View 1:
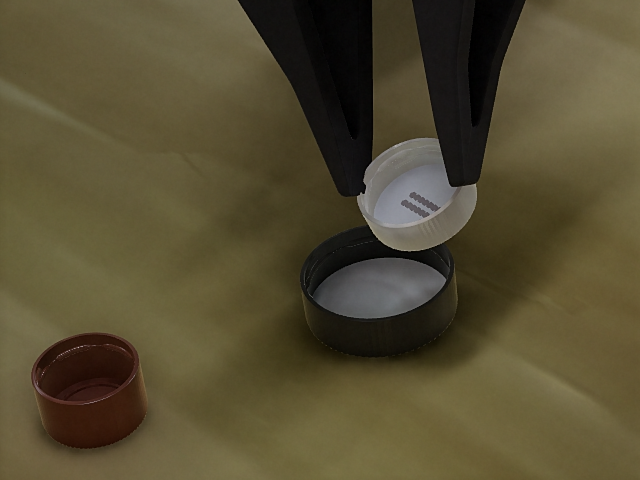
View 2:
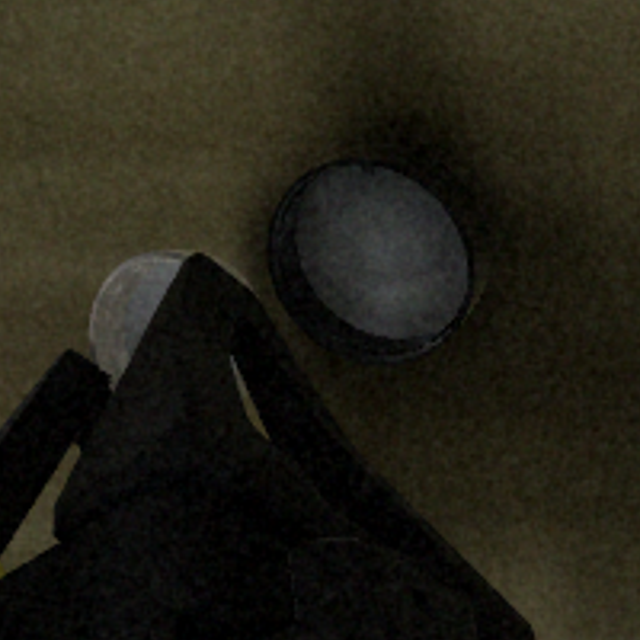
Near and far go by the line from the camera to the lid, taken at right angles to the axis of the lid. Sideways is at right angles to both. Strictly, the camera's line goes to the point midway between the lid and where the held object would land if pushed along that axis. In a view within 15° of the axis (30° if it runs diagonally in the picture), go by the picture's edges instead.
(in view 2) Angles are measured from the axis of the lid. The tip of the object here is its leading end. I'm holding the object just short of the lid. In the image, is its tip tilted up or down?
Down

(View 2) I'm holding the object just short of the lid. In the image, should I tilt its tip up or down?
Up

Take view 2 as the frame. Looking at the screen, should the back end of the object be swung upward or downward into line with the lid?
downward

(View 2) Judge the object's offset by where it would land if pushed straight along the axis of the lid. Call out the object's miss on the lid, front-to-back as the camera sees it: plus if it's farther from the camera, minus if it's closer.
+18.4 mm

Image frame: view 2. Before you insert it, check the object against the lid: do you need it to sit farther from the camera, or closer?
Closer

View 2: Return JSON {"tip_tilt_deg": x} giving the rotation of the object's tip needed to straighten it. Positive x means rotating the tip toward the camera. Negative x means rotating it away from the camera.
{"tip_tilt_deg": 12}
